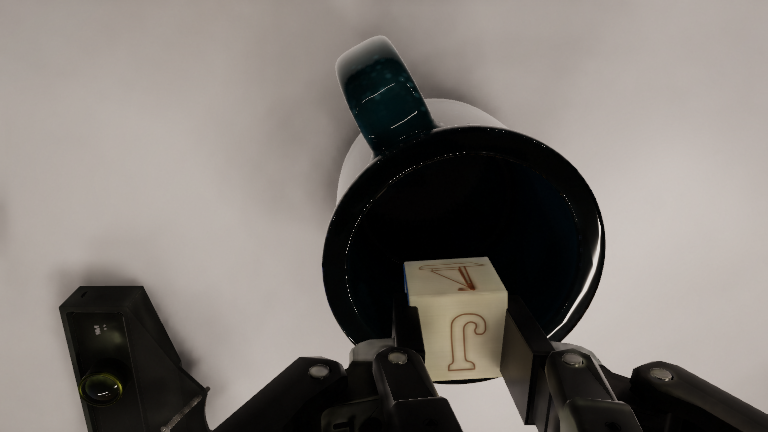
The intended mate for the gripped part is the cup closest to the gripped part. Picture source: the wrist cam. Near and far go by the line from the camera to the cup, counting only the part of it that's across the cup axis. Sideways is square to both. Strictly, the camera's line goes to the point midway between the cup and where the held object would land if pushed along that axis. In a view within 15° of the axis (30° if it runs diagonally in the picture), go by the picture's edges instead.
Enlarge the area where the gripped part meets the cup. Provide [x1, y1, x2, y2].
[280, 2, 710, 432]
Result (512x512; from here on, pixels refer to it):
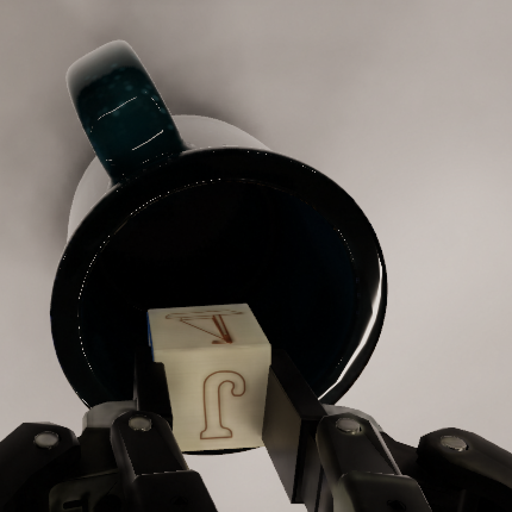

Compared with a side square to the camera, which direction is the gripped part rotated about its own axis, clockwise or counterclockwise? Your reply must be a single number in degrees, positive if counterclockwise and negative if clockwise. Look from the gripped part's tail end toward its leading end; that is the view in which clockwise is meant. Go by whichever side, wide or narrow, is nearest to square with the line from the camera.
-13.7

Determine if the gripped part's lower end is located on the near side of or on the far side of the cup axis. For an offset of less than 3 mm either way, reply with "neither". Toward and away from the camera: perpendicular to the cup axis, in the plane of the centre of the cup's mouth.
Far side

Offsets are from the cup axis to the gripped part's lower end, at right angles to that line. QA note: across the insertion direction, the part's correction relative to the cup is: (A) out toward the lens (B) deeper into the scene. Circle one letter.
A

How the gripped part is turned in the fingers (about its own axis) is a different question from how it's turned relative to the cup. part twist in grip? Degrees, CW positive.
-5.5°

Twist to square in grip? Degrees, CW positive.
+5.5°

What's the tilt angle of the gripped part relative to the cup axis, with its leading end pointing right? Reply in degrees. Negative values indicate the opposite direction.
0.5

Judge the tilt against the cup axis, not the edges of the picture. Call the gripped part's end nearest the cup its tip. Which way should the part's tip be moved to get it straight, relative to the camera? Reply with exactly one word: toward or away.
toward

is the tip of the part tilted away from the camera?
yes
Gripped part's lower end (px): [198, 351]
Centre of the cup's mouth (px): [221, 318]
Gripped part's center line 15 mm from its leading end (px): [205, 374]
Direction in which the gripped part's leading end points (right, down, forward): [-0.01, -0.28, 0.96]
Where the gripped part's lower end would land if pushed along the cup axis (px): [195, 342]
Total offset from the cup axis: 11 mm
